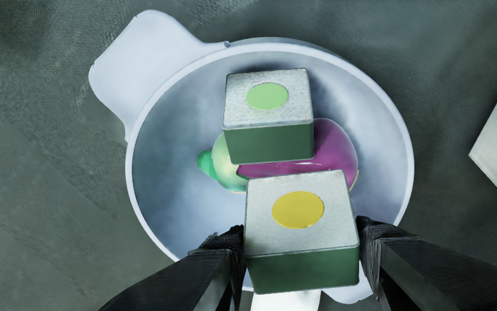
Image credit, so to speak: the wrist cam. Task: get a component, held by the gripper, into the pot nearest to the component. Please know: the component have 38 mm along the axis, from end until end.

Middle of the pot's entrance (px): (272, 190)
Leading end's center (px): (297, 193)
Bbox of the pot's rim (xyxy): [133, 51, 407, 287]
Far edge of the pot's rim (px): (278, 288)
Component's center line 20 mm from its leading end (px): (300, 231)
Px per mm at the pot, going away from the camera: 2.1
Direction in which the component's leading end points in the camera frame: [-0.04, -0.68, 0.73]
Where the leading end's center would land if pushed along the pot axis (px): (297, 187)
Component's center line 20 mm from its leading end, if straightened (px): (300, 223)
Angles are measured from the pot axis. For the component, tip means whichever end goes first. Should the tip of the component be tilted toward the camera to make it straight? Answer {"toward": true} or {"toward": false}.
{"toward": false}
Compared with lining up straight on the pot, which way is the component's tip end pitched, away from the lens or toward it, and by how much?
Toward the lens, 11°
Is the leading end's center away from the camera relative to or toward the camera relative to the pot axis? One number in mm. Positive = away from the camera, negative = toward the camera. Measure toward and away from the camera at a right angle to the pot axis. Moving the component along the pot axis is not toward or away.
-1.1
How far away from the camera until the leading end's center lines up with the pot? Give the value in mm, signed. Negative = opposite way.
1.1
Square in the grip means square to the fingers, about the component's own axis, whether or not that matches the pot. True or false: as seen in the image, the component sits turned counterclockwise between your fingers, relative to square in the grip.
True
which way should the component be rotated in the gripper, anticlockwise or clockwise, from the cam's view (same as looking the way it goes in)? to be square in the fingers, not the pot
clockwise
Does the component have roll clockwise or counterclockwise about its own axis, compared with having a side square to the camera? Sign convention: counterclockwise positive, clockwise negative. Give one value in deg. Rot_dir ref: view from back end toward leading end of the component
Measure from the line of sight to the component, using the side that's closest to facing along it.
2
